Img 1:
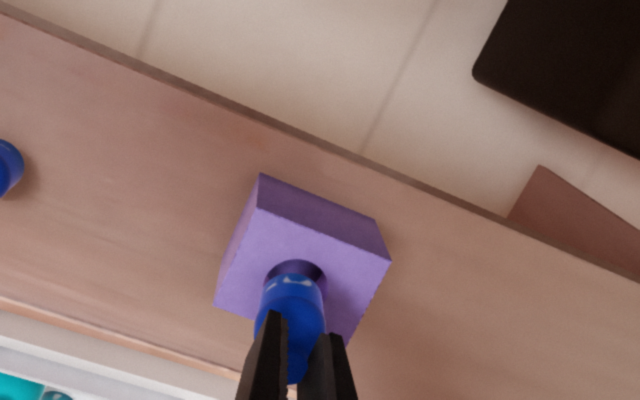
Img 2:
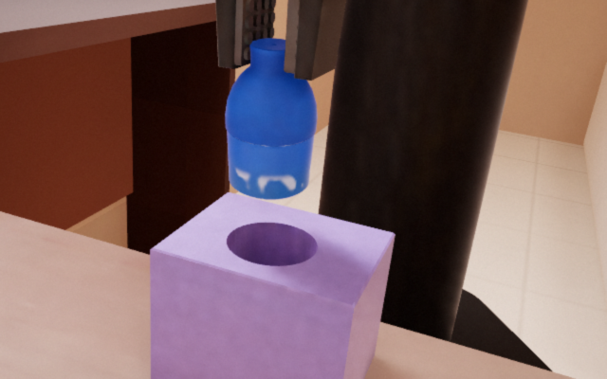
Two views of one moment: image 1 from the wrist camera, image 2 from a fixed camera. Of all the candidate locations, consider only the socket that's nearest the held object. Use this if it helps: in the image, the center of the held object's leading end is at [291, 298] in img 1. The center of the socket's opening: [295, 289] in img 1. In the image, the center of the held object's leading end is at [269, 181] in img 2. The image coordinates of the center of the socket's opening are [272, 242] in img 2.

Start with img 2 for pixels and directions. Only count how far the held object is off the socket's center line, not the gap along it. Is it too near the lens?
No

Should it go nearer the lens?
Yes

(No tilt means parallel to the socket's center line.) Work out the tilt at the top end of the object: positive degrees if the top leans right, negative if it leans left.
-2°

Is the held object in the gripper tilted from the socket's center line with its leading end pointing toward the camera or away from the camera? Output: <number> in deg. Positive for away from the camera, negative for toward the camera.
5

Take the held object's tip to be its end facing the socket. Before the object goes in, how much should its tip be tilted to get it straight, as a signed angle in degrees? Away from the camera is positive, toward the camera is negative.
-5°
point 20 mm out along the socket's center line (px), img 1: [297, 313]
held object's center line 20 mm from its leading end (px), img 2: [271, 118]
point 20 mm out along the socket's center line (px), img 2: [277, 181]
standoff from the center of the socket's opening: 18 mm
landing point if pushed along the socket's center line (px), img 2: [265, 234]
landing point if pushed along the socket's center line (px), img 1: [290, 277]

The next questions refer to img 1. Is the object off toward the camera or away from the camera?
toward the camera

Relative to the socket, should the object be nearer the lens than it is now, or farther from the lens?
Farther
